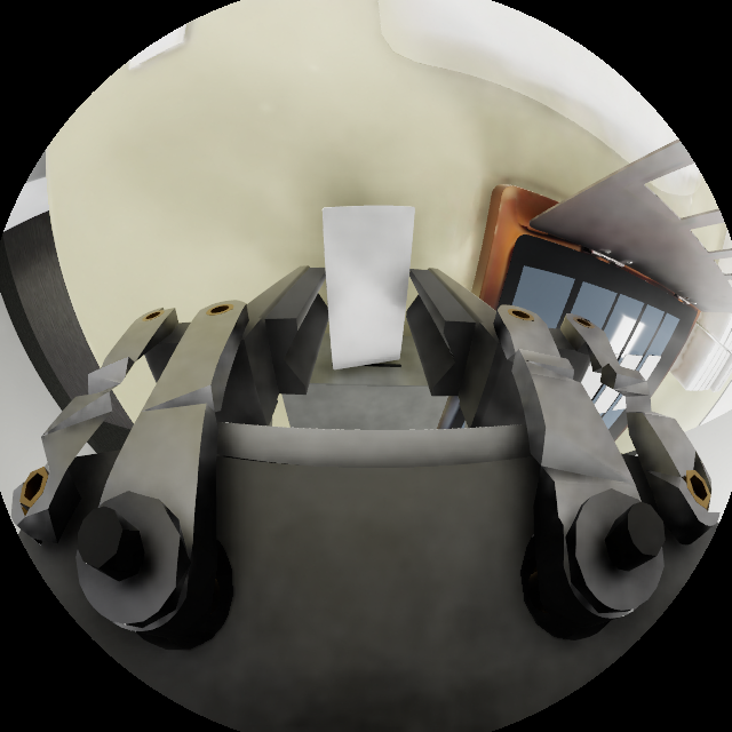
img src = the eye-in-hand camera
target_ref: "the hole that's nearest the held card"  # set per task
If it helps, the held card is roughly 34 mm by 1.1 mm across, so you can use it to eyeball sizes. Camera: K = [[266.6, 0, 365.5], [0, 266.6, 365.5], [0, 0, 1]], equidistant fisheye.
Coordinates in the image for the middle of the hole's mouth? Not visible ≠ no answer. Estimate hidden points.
x=366, y=364

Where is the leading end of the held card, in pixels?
x=367, y=363

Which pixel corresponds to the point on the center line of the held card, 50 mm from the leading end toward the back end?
x=369, y=267

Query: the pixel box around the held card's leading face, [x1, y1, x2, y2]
[333, 358, 399, 369]

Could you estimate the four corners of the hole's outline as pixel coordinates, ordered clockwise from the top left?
x=332, y=362, x=401, y=364, x=401, y=367, x=331, y=365

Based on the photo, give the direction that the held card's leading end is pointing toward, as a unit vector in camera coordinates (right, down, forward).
[-0.01, 0.75, 0.66]

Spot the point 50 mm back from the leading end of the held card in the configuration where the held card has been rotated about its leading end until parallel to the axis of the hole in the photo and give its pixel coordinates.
x=372, y=265

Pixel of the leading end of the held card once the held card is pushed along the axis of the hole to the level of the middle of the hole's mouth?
x=366, y=366

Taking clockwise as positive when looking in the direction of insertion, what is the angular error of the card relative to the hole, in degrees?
-13.9°

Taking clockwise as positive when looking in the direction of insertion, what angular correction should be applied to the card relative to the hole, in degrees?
13.9°

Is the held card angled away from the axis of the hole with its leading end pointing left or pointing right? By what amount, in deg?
Right, 1.5°

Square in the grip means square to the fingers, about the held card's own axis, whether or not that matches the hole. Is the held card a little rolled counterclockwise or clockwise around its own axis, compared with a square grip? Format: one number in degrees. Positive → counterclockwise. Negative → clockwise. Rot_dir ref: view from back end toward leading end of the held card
14.5
